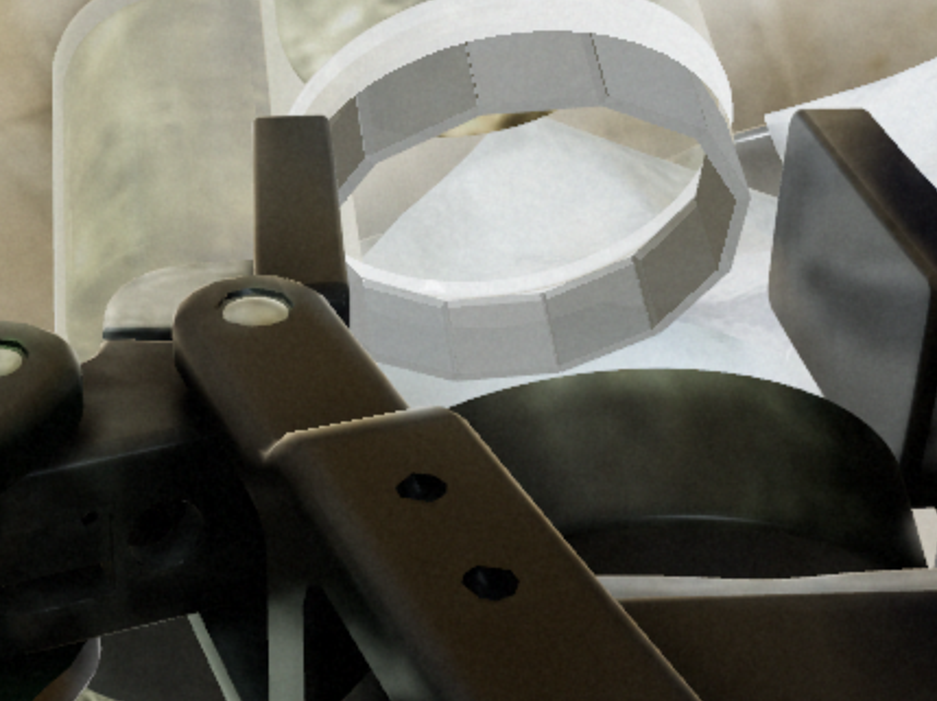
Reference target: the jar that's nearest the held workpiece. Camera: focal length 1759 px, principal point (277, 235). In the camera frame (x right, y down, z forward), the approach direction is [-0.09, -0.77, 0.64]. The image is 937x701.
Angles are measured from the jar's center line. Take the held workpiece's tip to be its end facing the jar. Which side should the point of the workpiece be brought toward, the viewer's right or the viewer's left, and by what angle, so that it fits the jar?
The viewer's left, 4°
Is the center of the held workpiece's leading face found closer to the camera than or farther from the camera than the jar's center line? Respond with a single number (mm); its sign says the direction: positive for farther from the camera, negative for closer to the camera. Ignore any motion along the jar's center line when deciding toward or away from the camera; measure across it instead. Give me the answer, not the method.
-2
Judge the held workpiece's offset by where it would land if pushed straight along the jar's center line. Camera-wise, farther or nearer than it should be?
Nearer
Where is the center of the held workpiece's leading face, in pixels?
(600, 536)
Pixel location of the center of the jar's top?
(523, 253)
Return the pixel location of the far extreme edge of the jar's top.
(552, 375)
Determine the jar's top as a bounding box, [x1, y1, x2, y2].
[303, 98, 746, 382]
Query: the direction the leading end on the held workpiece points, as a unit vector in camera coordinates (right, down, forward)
[-0.03, -0.77, 0.64]
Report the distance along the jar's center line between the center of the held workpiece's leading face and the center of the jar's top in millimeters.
33 mm
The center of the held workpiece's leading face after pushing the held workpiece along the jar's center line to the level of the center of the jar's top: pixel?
(529, 240)
